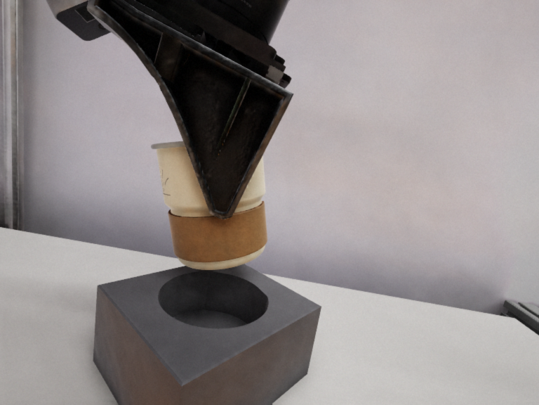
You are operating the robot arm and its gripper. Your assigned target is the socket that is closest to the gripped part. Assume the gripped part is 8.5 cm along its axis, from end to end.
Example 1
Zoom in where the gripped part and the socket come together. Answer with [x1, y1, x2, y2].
[90, 180, 290, 380]
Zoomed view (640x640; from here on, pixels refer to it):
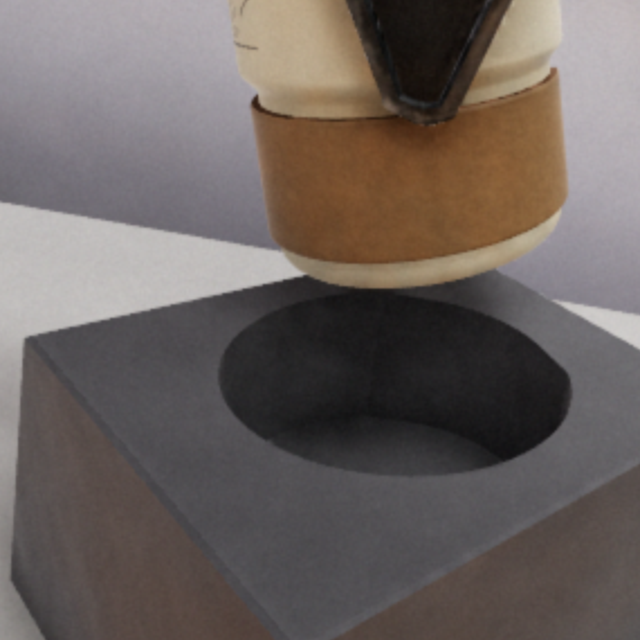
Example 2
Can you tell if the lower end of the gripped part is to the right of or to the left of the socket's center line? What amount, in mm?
right, 1 mm
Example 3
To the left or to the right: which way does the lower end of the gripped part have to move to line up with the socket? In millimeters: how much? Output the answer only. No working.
left, 1 mm
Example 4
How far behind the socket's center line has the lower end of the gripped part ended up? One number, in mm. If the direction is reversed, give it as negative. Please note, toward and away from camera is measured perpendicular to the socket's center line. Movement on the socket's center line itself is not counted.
+31
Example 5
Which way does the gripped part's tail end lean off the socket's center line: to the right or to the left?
left
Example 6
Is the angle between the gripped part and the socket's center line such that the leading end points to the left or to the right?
right
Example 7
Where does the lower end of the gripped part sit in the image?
[425, 236]
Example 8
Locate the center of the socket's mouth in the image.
[402, 368]
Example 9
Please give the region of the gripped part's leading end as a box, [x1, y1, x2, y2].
[290, 192, 554, 293]
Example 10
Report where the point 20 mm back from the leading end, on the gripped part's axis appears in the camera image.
[416, 155]
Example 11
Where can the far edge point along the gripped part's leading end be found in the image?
[431, 194]
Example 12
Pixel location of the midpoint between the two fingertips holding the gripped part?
[384, 62]
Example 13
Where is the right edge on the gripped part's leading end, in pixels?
[555, 222]
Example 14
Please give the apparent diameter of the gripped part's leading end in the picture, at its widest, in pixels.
267 px
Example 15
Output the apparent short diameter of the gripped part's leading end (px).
95 px
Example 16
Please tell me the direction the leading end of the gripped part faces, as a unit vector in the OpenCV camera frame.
[0.07, 0.98, 0.20]
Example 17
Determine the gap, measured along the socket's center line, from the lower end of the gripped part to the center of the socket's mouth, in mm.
17 mm
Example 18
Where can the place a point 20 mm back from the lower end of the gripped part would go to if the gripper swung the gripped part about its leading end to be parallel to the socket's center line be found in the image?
[436, 155]
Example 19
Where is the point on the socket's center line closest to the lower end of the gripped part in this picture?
[412, 291]
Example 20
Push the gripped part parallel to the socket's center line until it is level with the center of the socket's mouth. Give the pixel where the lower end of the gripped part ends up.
[416, 303]
